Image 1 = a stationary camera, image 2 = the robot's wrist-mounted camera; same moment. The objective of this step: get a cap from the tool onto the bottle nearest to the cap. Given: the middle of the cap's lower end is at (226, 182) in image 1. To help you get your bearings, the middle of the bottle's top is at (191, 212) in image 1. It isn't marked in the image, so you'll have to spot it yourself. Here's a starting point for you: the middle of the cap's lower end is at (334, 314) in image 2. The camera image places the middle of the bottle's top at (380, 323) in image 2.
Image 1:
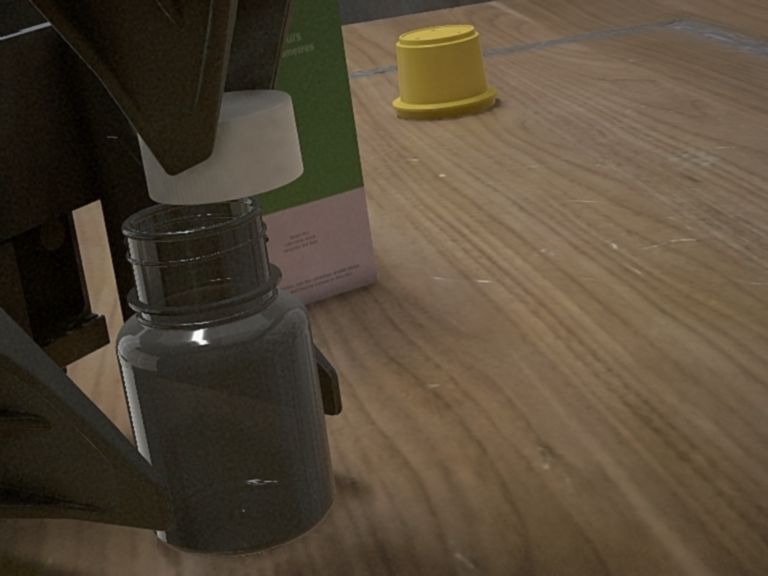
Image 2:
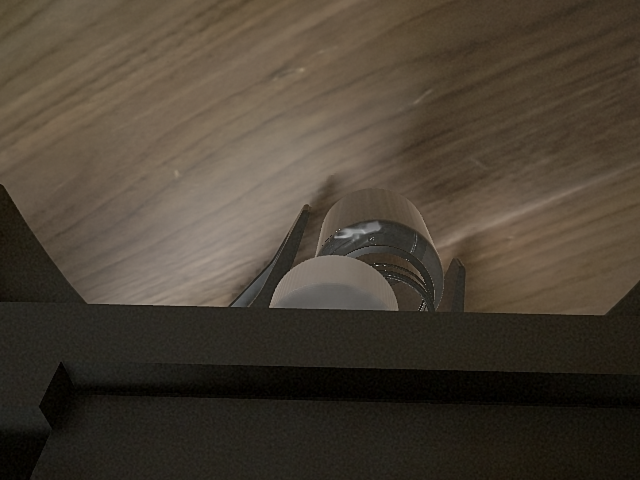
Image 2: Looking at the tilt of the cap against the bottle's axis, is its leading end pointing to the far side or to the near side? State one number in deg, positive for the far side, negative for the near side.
-1

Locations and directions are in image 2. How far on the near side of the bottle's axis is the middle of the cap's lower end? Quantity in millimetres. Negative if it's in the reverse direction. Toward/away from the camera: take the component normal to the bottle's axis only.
4.5
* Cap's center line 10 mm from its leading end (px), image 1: (219, 142)
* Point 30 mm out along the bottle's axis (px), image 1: (168, 86)
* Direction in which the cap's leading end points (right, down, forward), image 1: [0.15, 0.94, 0.30]
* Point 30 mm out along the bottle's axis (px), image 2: (385, 381)
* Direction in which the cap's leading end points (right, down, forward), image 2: [0.07, -0.34, 0.94]
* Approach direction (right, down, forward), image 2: [0.07, -0.33, 0.94]
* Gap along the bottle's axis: 3.2 mm
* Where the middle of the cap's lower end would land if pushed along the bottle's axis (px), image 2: (334, 309)
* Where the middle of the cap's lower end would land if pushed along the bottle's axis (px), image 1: (229, 195)

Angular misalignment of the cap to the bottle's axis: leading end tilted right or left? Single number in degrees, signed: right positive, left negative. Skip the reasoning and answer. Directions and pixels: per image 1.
1
